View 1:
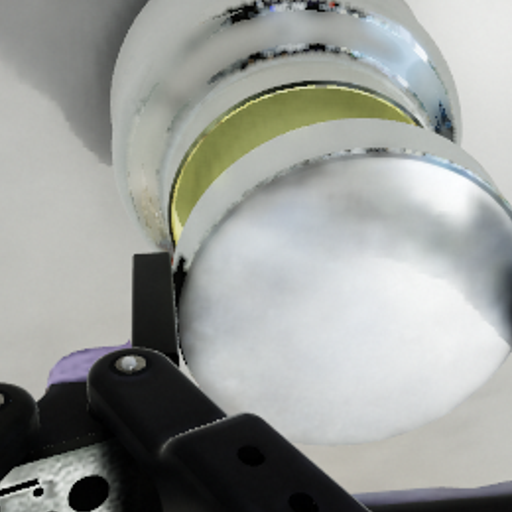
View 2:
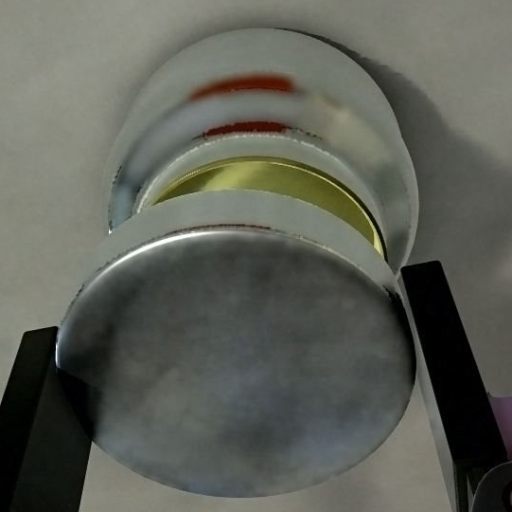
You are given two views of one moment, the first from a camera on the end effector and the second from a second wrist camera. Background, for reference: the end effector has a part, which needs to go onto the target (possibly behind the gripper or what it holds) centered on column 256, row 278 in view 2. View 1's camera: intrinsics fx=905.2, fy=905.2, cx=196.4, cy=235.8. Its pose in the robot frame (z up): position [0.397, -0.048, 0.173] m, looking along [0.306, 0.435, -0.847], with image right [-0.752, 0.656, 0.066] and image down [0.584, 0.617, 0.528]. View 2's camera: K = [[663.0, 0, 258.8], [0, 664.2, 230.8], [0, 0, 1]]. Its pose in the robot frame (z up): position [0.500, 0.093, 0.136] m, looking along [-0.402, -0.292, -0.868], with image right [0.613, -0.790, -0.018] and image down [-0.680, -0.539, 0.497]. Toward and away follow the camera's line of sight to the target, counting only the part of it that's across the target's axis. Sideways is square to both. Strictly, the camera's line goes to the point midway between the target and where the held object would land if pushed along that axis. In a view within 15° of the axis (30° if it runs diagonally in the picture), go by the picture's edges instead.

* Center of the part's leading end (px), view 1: (341, 274)
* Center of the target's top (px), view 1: (307, 213)
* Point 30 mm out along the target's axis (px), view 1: (336, 298)
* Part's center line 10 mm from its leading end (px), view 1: (353, 305)
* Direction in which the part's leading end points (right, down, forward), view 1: [-0.07, -0.51, 0.86]
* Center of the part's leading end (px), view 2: (238, 336)
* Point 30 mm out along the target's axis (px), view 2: (253, 371)
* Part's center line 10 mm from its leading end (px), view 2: (235, 372)
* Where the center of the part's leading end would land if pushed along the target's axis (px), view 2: (242, 275)
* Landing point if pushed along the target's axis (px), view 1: (321, 218)
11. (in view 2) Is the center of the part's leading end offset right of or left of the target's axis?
Left
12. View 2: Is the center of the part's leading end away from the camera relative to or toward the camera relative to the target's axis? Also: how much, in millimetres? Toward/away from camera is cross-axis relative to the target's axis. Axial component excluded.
Toward, 0.5 mm
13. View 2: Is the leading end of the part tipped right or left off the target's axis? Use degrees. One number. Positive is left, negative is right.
0
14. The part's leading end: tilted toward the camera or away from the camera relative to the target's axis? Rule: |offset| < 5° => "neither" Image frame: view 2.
neither
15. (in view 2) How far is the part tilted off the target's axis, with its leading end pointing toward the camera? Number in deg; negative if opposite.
+1
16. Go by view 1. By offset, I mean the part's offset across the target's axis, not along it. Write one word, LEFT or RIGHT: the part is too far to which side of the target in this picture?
RIGHT
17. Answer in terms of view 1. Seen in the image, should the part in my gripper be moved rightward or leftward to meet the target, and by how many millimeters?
Leftward, 2.3 mm
